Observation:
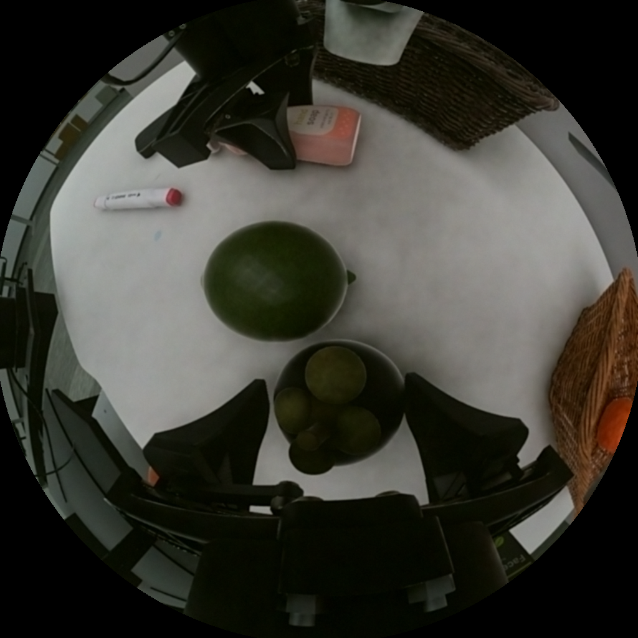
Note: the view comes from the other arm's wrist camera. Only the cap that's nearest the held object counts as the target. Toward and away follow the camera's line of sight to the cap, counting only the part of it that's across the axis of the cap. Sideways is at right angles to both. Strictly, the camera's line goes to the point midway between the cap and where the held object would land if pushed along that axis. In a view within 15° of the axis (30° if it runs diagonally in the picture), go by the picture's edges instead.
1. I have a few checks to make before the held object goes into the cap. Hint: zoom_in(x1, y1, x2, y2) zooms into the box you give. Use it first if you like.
zoom_in(170, 90, 270, 190)
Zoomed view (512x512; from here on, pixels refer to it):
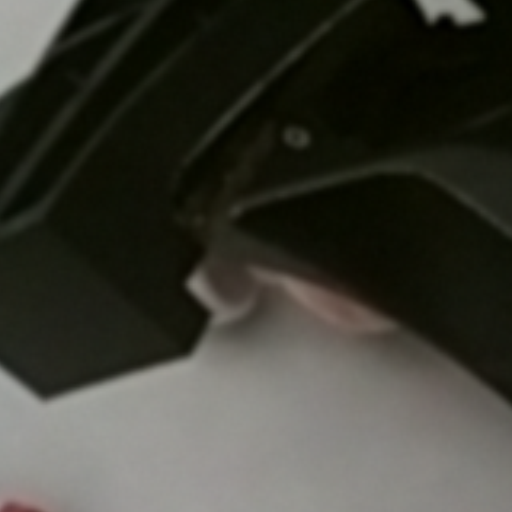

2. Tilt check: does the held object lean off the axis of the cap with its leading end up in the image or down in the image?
up

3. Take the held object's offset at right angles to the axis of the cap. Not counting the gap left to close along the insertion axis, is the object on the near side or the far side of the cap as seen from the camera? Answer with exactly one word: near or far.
far

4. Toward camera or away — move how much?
2 mm toward the camera.

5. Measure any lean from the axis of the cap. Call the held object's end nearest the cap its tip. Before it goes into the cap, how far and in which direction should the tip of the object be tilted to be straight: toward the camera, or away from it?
12° toward the camera

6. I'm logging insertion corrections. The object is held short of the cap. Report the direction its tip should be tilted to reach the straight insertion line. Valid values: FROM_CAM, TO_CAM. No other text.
TO_CAM

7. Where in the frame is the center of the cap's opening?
(227, 241)

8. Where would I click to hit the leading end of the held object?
(271, 230)

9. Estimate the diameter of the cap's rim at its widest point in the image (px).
129

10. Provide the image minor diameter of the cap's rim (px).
60

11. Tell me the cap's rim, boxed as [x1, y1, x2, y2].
[194, 178, 257, 305]

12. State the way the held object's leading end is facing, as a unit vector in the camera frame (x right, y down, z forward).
[-0.97, -0.22, 0.05]

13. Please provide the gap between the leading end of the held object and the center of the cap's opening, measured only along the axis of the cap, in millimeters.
7

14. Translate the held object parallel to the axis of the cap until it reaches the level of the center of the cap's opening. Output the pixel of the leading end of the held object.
(233, 240)

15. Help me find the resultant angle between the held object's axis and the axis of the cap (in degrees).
14
